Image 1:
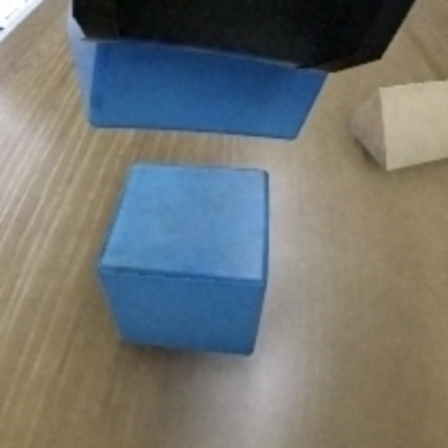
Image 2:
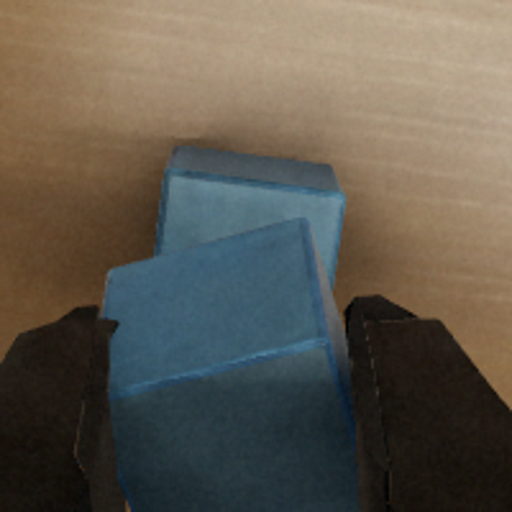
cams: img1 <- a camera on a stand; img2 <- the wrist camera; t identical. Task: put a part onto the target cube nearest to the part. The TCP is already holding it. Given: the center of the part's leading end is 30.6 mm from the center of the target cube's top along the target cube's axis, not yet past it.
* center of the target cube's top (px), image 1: x=189, y=213
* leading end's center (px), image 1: x=171, y=74
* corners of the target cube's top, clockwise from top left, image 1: x=129, y=160, x=270, y=166, x=268, y=285, x=92, y=270
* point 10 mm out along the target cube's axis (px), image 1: x=185, y=174
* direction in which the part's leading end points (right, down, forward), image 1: [-0.15, 0.59, 0.79]
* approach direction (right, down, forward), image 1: [0.18, 0.60, 0.78]
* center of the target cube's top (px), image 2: x=244, y=272
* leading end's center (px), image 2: x=234, y=323
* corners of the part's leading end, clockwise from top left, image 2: x=102, y=266, x=309, y=212, x=359, y=378, x=163, y=427
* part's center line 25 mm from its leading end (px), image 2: x=236, y=445
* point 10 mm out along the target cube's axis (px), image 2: x=244, y=288
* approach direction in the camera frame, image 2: [-0.02, -0.04, 1.00]
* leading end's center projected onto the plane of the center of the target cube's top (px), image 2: x=234, y=271
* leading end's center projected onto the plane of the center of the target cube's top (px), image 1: x=188, y=219
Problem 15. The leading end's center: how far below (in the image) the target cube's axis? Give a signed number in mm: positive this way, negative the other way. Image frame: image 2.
-0.2
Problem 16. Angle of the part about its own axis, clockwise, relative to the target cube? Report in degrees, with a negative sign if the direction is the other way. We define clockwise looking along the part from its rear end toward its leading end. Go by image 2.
-23
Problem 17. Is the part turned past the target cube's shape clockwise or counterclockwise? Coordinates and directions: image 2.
counterclockwise
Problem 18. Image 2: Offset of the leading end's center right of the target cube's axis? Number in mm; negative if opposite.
-1.6
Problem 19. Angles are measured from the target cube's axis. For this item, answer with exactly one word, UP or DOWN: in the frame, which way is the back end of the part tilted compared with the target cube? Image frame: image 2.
DOWN
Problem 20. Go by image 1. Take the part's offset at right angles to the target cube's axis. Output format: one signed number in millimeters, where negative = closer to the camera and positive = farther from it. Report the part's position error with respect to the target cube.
-1.5
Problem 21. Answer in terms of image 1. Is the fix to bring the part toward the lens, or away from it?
Away from the lens, 1.5 mm.
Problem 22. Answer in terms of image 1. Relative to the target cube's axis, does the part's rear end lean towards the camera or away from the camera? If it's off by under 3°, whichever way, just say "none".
none
